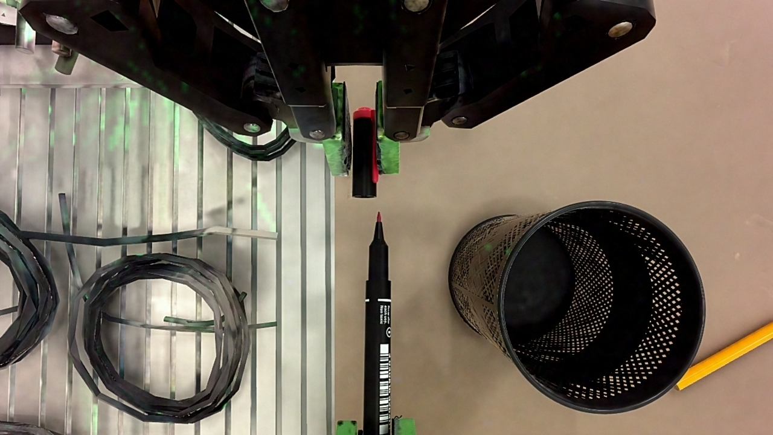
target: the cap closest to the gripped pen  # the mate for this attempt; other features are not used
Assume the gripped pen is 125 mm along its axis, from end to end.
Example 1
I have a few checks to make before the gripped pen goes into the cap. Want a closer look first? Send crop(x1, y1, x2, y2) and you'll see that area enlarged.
crop(330, 180, 440, 290)
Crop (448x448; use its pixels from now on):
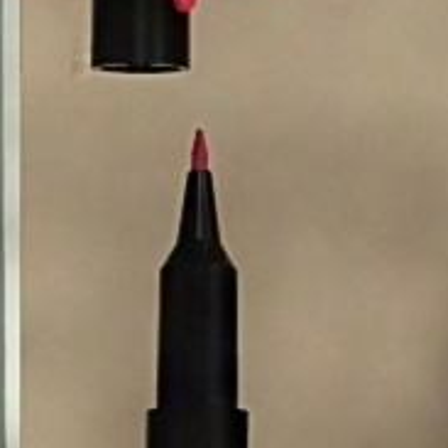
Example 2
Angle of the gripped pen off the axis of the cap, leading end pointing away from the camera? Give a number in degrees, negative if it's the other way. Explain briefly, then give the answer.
If it were straight, the gripped pen would be seen about 87° from end-on
It's seen about 73° from end-on
Its tail end leans 87 - 73 = 14° towards the camera, so its leading end points away from the camera
Final answer: 14
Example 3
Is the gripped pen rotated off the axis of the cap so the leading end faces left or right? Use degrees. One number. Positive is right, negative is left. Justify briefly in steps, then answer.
Leading end at (200, 128)
30 mm back along its center line: (197, 402)
If it were straight, that would be at (199, 402)
The difference has a component of 3.5 px left
At about 9.3 px/mm, that's 3.5 / 9.3 = 0.4 mm
Its tail end leans asin(0.4 / 30) = 1° that way, so its leading end points right
Final answer: 1
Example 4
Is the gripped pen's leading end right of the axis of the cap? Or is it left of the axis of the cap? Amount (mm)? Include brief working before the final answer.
Leading end at (200, 128), cap at (140, 69)
Gap along the axis ≈ 6.1 mm
Pushed straight in, it lands at (200, 73)
Its miss has a component of 59.6 px right
Scale that way ≈ 9.13 px/mm
Offset = 59.6 / 9.13 = 6.5 mm
Final answer: right, 6.5 mm
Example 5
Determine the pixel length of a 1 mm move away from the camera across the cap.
0.9
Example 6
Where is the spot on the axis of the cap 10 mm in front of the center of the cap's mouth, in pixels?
(140, 162)
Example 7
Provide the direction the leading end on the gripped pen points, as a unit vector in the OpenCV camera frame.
[0.00, -0.96, 0.28]
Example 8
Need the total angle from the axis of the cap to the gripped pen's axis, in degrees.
14 degrees
